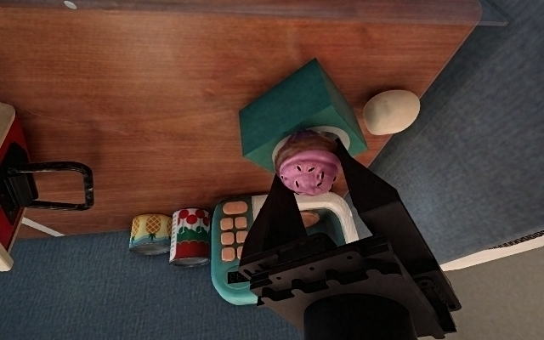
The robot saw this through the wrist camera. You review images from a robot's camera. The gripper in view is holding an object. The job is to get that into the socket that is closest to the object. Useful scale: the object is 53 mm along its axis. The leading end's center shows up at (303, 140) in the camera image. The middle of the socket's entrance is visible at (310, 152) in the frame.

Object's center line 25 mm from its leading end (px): (308, 164)
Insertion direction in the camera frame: [-0.13, -0.85, 0.51]
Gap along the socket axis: 2.7 mm
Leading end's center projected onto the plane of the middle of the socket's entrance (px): (303, 138)

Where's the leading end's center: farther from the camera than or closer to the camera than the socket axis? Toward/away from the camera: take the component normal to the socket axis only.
Closer

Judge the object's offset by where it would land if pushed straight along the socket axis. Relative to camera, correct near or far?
Far

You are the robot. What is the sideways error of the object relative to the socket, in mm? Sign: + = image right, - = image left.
-3.5 mm

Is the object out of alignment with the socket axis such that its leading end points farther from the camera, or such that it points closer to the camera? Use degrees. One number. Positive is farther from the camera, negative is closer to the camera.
9

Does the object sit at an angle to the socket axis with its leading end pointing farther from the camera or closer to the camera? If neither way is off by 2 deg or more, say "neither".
Farther
